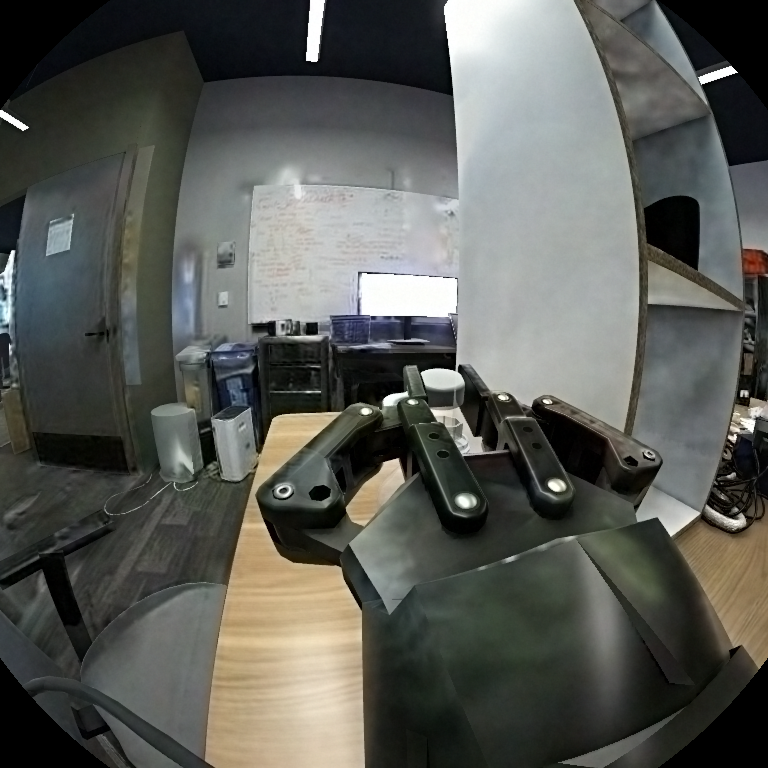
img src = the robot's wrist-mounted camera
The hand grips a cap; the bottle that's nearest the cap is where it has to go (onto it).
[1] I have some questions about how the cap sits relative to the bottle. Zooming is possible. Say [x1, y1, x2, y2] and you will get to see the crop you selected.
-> [390, 370, 490, 470]
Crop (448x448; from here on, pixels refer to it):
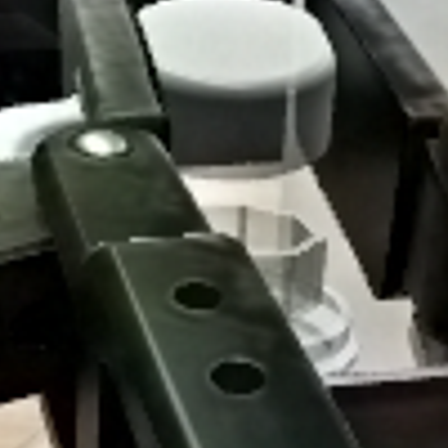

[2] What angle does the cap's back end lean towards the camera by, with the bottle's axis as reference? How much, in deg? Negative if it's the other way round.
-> 15

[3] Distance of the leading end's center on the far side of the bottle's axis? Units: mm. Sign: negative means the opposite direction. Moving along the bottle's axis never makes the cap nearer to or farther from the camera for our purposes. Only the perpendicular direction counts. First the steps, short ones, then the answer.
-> Leading end at (223, 123), bottle at (235, 228)
Gap along the axis ≈ 8.9 mm
Pushed straight on, it lands at (218, 197)
Its miss has a component of 29.4 px farther from the camera
Scale that way ≈ 2.61 px/mm
Offset = 29.4 / 2.61 = 11.3 mm
Final answer: 11.3

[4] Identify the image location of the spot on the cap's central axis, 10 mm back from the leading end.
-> (228, 45)

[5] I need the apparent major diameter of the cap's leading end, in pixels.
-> 219

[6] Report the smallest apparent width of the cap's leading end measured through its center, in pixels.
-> 107

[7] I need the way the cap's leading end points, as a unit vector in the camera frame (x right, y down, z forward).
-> [0.03, 0.89, 0.45]

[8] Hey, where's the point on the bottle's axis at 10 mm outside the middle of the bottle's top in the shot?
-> (241, 139)
